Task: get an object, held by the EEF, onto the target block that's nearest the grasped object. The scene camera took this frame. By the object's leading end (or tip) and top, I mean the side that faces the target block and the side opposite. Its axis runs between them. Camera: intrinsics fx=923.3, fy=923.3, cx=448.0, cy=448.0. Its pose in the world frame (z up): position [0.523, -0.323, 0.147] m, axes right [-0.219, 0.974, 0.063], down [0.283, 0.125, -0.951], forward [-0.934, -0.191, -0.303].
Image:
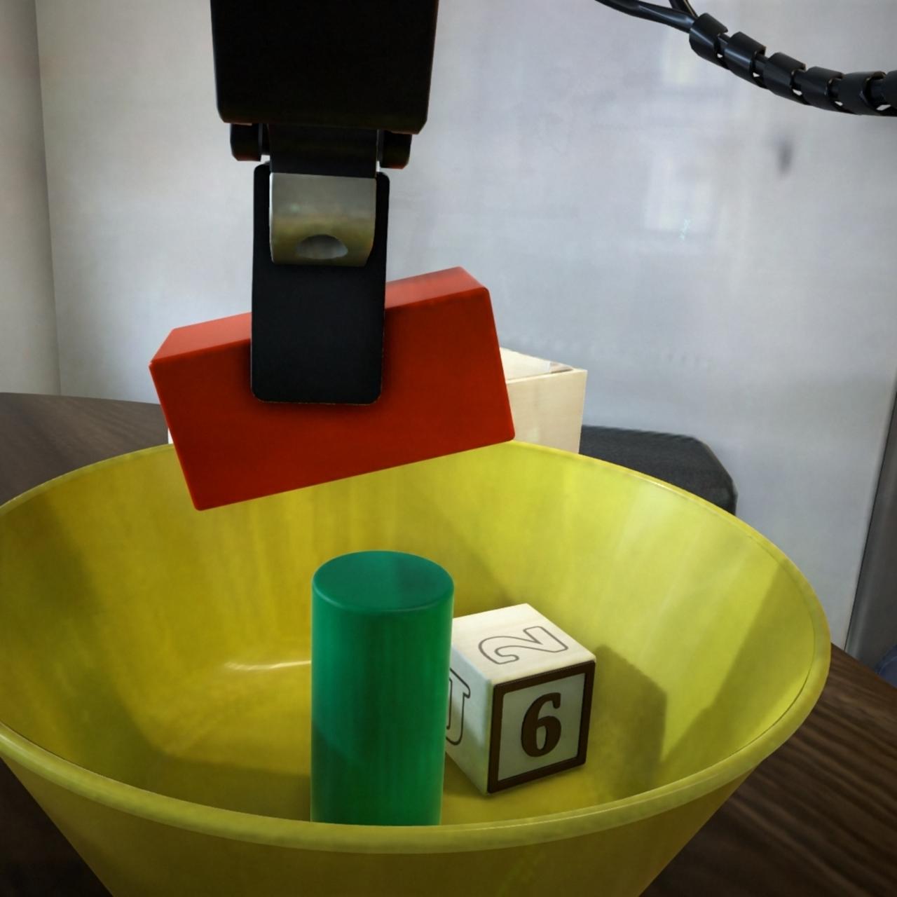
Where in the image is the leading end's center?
(355, 454)
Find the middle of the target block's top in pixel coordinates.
(383, 577)
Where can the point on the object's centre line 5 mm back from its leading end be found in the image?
(349, 430)
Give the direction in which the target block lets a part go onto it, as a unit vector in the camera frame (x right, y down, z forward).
[-0.06, 0.95, 0.30]
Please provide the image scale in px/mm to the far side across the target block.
2.2
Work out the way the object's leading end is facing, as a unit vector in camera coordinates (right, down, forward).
[0.19, 0.92, 0.34]
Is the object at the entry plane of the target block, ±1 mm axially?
no
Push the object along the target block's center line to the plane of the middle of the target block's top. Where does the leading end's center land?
(351, 567)
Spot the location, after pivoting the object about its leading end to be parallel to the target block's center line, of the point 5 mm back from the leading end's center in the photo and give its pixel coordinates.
(355, 430)
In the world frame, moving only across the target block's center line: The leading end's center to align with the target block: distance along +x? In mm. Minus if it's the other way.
+2.2
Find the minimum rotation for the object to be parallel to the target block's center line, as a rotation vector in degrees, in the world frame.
[-14, -6, 0]
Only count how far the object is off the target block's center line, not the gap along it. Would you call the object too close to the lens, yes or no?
No
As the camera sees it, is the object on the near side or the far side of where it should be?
the far side
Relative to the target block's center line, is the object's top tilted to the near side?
yes
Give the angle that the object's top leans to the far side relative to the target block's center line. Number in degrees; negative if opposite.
-1.9
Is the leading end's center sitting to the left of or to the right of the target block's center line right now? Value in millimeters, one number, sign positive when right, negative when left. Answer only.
-6.7
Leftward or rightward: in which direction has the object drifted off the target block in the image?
Leftward
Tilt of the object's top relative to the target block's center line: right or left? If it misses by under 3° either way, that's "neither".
left
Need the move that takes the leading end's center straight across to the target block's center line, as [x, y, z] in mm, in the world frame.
[2.2, 7.6, 0.0]
